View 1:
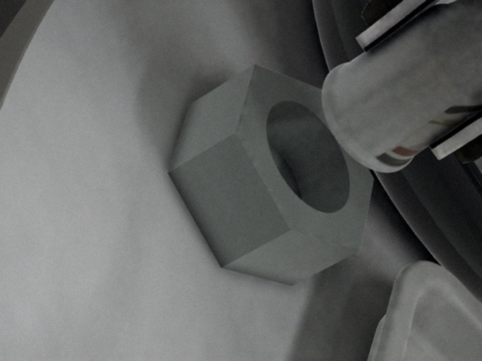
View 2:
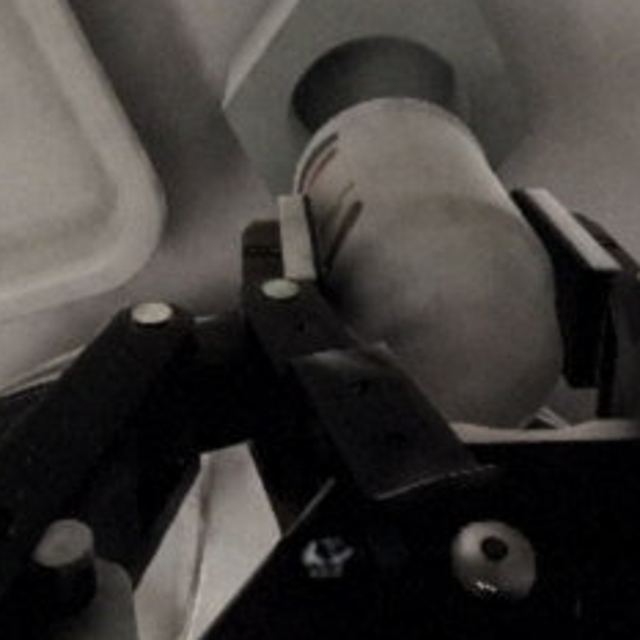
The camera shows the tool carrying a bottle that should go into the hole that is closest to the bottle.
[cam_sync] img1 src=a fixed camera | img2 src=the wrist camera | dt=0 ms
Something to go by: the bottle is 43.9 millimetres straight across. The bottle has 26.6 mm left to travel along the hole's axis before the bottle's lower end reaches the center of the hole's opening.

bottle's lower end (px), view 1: (366, 119)
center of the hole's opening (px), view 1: (308, 156)
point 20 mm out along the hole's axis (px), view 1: (349, 133)
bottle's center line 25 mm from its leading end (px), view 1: (413, 87)
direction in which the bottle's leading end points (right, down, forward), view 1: [-0.61, 0.43, 0.67]
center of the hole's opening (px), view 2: (377, 121)
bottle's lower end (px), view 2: (390, 188)
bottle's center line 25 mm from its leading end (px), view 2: (411, 237)
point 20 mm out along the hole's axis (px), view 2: (384, 158)
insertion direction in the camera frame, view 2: [0.04, -0.43, 0.90]
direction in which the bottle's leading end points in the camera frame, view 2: [-0.03, -0.30, 0.95]
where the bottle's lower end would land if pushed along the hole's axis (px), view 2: (380, 135)
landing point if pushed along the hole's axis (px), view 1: (312, 150)
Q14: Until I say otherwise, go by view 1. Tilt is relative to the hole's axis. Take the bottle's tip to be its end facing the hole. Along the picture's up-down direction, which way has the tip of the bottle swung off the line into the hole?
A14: Downward
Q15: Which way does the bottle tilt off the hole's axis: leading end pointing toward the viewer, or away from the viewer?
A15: away
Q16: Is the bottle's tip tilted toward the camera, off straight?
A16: No.
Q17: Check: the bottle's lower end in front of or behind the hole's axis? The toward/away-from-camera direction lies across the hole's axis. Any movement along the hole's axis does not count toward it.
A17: behind
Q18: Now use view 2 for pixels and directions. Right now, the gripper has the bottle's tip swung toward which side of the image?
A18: Left
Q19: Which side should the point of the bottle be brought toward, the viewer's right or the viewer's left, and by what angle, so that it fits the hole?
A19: The viewer's right, 6°
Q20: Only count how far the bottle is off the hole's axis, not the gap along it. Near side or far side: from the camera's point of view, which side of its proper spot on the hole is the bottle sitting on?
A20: Far side
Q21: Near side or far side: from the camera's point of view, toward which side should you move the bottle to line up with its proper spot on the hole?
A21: Near side
